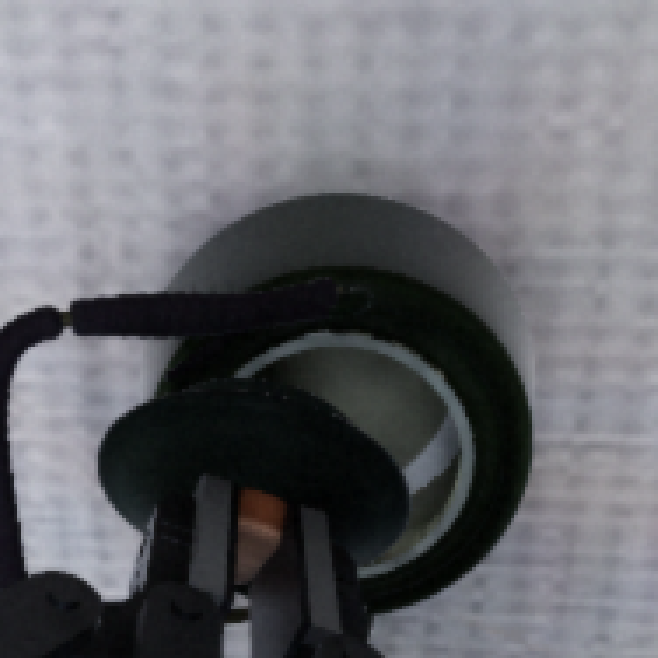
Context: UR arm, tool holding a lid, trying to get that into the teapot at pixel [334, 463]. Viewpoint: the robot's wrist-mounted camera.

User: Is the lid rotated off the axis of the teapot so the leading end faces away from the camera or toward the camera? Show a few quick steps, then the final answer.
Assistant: If it were straight, the lid would be seen about 25° from end-on
It's seen about 55° from end-on
Its tail end leans 55 - 25 = 30° away from the camera, so its leading end points toward the camera
Final answer: Toward

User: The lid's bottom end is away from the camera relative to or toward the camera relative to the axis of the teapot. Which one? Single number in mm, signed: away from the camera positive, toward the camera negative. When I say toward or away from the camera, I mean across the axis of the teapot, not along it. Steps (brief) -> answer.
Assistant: Leading end at [260, 443], teapot at [334, 463]
Gap along the axis ≈ 17.2 mm
Pushed straight in, it lands at [264, 410]
Its miss has a component of 49.2 px toward the camera
Scale that way ≈ 4.23 px/mm
Offset = 49.2 / 4.23 = 11.6 mm
Final answer: -11.6

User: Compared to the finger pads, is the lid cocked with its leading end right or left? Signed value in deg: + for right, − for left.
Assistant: 0

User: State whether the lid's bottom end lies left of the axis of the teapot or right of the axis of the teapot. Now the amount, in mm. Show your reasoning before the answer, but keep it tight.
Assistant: Leading end at [260, 443], teapot at [334, 463]
Gap along the axis ≈ 17.2 mm
Pushed straight in, it lands at [264, 410]
Its miss has a component of 72.9 px left
Scale that way ≈ 4.66 px/mm
Offset = 72.9 / 4.66 = 15.6 mm
Final answer: Left, 15.6 mm

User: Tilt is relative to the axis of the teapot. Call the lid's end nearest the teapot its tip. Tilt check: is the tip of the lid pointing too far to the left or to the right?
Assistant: right

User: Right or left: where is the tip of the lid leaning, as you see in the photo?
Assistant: right

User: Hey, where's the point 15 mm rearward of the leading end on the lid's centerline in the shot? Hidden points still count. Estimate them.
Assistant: [248, 506]

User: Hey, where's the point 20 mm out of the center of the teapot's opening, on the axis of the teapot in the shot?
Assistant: [335, 506]

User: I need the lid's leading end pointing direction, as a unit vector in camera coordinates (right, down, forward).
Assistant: [0.20, -0.80, 0.57]

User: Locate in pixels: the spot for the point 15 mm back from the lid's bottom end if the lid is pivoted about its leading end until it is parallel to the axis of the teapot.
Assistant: [256, 476]

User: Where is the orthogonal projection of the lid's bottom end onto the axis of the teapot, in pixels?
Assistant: [335, 499]
